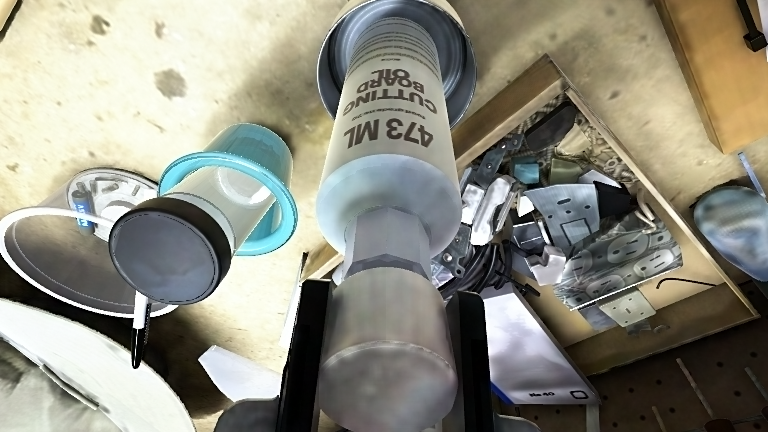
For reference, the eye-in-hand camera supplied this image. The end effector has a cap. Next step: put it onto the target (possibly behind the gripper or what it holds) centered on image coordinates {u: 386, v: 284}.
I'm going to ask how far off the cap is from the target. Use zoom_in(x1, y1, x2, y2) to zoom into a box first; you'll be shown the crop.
zoom_in(200, 132, 500, 432)
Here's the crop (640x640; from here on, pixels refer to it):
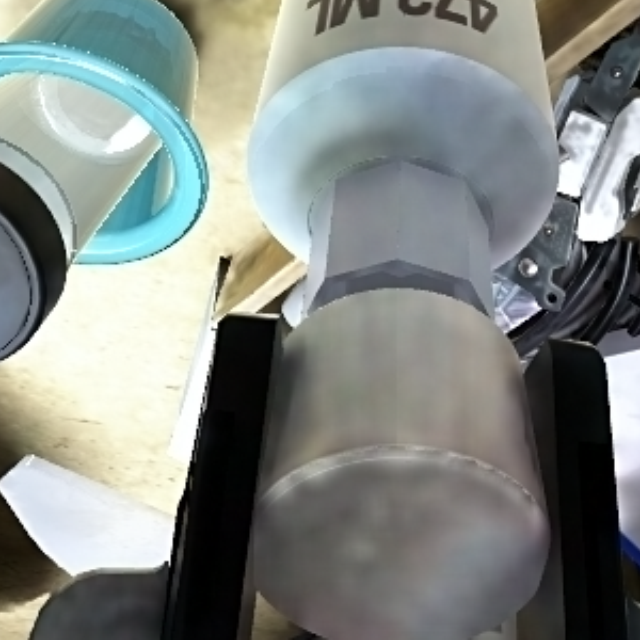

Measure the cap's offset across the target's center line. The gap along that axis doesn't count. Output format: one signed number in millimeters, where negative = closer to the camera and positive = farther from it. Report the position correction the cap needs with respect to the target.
2

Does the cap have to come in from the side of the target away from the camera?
No

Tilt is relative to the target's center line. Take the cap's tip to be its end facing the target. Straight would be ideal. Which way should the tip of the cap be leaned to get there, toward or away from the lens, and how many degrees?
Toward the lens, 12°

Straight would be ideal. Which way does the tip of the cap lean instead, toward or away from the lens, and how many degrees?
Away from the lens, 12°

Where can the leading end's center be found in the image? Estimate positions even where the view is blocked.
(397, 387)

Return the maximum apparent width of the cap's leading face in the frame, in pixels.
251 px

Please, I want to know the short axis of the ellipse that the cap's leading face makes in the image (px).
186 px

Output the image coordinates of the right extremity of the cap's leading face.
(522, 389)

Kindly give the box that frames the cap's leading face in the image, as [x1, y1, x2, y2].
[271, 286, 522, 473]

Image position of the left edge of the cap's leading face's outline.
(271, 384)

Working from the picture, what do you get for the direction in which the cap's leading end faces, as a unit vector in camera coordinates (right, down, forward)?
[0.01, -0.51, 0.86]

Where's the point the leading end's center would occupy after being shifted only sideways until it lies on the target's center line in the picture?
(394, 393)

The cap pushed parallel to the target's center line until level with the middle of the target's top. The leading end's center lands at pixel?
(399, 318)

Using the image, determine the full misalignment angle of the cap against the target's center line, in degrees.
12°
